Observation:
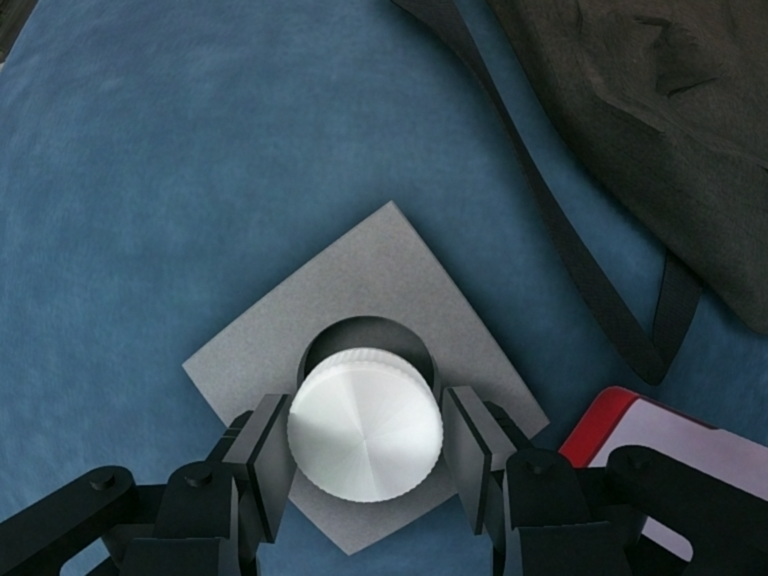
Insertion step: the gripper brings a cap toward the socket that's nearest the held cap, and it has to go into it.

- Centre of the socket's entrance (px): (368, 388)
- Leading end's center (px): (366, 414)
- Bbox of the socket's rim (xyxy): [297, 315, 440, 453]
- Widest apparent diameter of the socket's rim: 144 px
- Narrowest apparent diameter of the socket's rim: 137 px
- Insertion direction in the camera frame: [-0.03, 0.00, 1.00]
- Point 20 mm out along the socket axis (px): (367, 410)
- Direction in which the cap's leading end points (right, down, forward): [-0.04, -0.01, 1.00]
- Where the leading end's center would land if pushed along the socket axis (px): (366, 410)
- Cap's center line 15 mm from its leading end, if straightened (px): (364, 433)
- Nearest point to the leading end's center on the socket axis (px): (368, 391)

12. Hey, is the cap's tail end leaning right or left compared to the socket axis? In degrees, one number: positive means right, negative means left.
1

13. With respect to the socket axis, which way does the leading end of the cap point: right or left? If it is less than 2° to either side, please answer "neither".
neither

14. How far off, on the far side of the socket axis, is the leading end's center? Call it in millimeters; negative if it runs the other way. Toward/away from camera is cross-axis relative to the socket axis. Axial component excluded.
7.3

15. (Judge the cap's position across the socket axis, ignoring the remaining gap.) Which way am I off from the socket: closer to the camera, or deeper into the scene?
Deeper into the scene.
